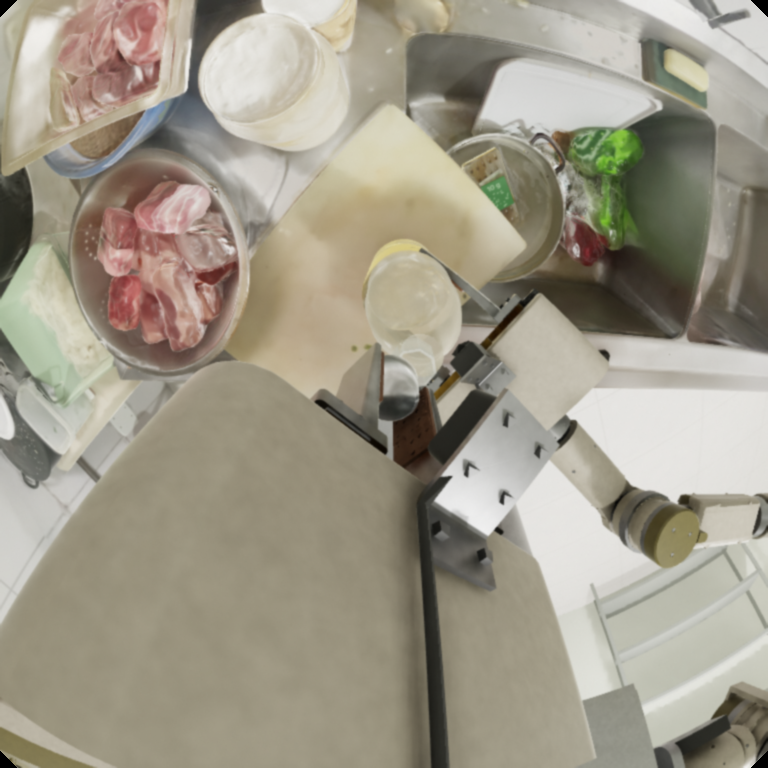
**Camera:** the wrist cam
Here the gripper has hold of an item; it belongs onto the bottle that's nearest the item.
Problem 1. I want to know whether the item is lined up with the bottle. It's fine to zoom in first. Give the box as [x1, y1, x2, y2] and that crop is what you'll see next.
[320, 280, 480, 440]
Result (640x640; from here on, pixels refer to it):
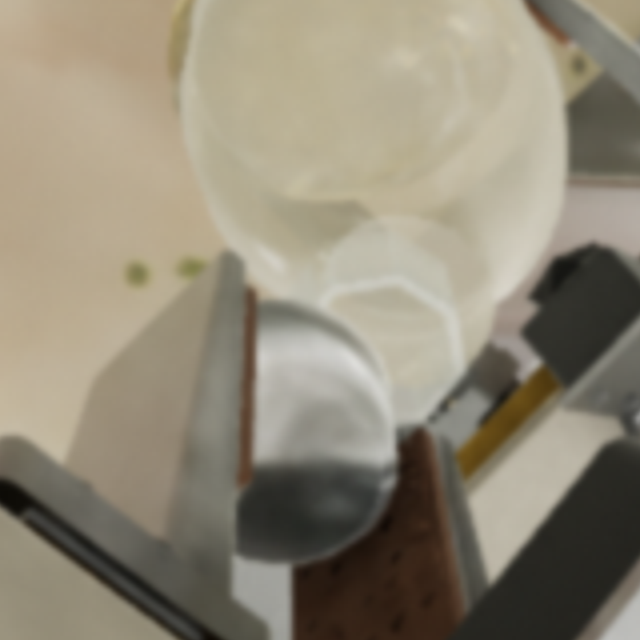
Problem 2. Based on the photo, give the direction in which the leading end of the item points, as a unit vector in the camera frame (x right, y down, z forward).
[0.02, -0.49, 0.87]
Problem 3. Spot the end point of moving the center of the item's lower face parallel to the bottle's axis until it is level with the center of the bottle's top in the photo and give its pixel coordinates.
x=279, y=386
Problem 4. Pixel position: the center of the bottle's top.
x=379, y=356
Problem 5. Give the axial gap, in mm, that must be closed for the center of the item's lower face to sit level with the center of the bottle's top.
3.9 mm
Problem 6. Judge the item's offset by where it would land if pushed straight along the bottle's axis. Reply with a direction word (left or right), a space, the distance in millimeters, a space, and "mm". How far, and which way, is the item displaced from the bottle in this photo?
left 14.0 mm
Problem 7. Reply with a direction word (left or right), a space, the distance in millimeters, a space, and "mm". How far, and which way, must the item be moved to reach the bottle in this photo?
right 14.0 mm
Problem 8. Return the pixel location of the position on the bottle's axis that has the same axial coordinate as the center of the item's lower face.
x=380, y=369
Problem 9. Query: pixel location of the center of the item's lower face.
x=279, y=399
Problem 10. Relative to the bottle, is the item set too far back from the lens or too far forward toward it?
Too far back from the lens, 3.4 mm.
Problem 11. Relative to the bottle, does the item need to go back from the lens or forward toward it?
Forward toward the lens, 3.4 mm.
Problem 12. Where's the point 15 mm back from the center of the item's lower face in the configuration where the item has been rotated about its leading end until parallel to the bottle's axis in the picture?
x=280, y=456
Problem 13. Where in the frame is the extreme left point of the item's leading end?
x=170, y=406
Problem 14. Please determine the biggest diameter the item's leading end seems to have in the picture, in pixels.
220 px
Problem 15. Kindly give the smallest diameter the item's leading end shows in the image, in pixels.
193 px
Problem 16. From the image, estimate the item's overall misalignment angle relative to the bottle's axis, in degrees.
0.9 degrees
